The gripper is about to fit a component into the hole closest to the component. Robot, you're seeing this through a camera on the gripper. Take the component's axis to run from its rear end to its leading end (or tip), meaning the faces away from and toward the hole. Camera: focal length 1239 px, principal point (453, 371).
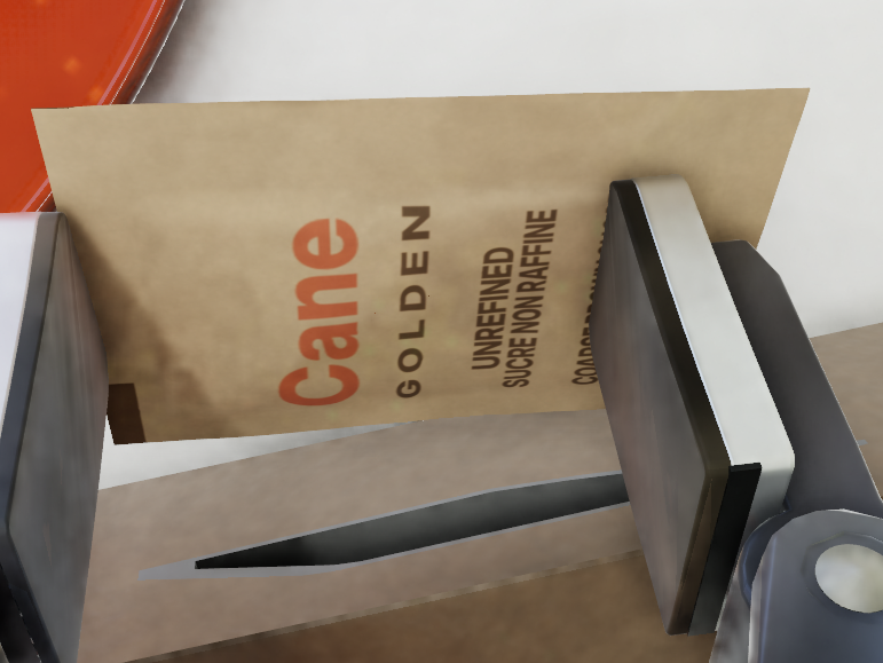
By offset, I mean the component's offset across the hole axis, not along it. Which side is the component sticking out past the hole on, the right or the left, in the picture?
left

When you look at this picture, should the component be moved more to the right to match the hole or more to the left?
right

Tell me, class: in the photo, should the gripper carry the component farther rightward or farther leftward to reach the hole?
It should carry it farther rightward.

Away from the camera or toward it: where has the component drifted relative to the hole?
Away from it

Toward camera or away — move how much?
1.3 mm toward the camera.

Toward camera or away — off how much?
1.3 mm away from the camera.

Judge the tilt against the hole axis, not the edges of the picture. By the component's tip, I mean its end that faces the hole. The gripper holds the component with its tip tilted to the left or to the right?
The tip is tilted to the left.

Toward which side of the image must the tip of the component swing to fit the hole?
Right

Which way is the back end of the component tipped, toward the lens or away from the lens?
Toward the lens
